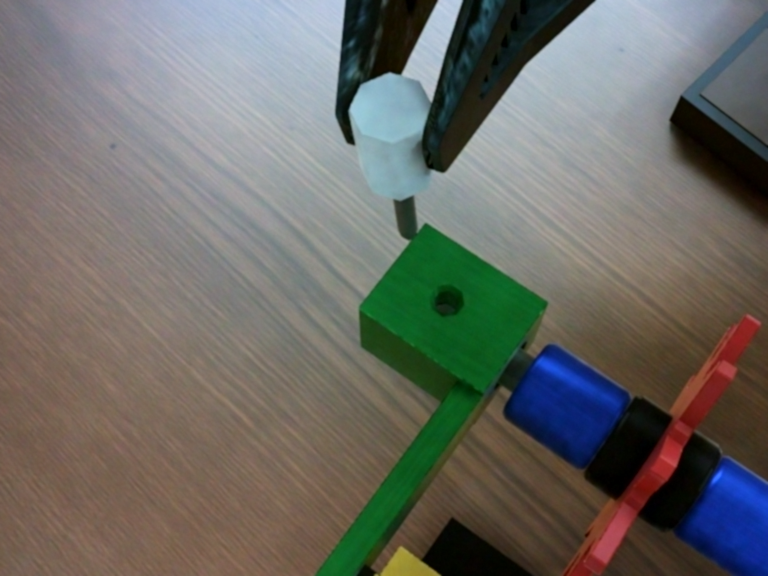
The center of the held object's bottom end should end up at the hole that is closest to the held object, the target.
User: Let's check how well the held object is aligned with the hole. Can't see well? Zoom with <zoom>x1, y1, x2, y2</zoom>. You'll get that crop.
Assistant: <zoom>280, 100, 510, 330</zoom>
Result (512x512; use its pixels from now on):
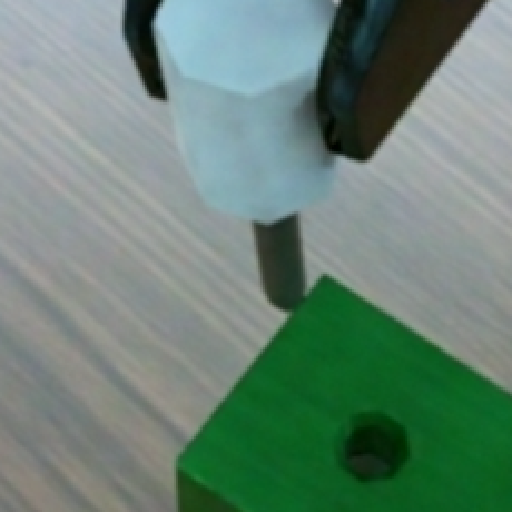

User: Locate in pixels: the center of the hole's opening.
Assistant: [371, 446]

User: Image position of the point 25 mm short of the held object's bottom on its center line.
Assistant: [270, 187]

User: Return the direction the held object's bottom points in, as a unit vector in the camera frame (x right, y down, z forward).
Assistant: [0.08, 0.39, 0.92]

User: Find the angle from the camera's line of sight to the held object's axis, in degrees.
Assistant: 26

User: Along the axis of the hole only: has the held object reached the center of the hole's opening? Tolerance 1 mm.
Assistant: No

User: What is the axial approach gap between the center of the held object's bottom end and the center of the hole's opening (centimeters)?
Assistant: 1.98

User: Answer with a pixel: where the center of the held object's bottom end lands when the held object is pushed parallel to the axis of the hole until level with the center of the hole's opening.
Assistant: [283, 382]

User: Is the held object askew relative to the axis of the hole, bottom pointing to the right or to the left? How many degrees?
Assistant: 5° right

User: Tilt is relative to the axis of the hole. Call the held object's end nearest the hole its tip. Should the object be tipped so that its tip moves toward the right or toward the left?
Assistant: Its tip should move toward the left.

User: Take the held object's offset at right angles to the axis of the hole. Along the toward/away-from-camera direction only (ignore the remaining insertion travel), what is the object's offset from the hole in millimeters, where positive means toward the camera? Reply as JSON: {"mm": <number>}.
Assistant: {"mm": -6.3}

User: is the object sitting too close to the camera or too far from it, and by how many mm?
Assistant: too far from the camera, 6.3 mm

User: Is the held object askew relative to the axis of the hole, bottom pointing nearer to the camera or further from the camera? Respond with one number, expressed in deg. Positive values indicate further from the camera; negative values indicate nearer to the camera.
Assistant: 0
